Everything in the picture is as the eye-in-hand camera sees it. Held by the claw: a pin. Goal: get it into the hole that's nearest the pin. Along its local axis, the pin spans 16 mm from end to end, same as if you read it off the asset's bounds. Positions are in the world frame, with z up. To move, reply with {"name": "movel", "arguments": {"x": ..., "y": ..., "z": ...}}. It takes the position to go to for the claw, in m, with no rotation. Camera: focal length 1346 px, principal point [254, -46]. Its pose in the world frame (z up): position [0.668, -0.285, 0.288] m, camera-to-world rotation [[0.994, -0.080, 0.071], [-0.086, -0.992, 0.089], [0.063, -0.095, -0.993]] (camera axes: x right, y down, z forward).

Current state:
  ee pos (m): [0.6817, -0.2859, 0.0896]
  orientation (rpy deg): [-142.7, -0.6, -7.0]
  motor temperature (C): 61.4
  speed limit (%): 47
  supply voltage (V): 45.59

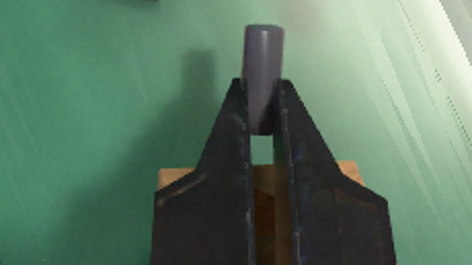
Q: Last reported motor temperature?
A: 61.4 C
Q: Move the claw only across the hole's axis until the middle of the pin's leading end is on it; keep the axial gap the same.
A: {"name": "movel", "arguments": {"x": 0.6803, "y": -0.2901, "z": 0.0964}}
